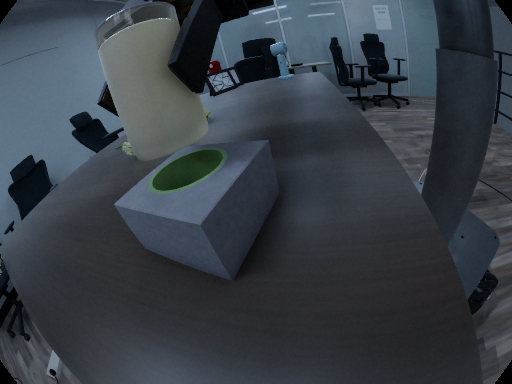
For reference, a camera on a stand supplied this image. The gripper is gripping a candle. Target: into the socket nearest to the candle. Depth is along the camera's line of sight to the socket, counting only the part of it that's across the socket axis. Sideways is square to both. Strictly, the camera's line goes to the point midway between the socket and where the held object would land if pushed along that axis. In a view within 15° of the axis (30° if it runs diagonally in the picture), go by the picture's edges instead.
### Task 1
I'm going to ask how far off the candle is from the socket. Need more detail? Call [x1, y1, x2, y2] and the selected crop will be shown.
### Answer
[40, 0, 350, 310]
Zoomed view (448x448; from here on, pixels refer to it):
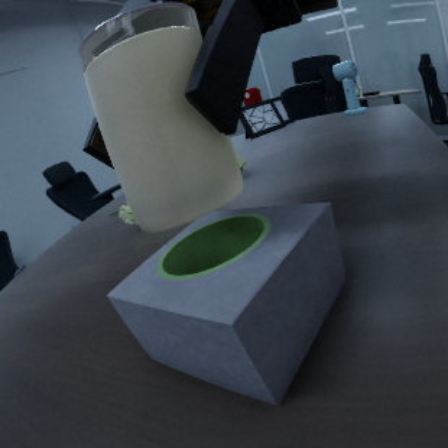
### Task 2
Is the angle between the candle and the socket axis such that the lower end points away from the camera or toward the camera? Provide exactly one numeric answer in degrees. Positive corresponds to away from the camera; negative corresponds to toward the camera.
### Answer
-1
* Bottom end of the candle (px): [192, 206]
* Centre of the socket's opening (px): [211, 242]
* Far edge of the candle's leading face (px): [188, 197]
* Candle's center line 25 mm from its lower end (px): [172, 154]
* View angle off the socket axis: 69°
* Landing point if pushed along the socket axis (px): [207, 242]
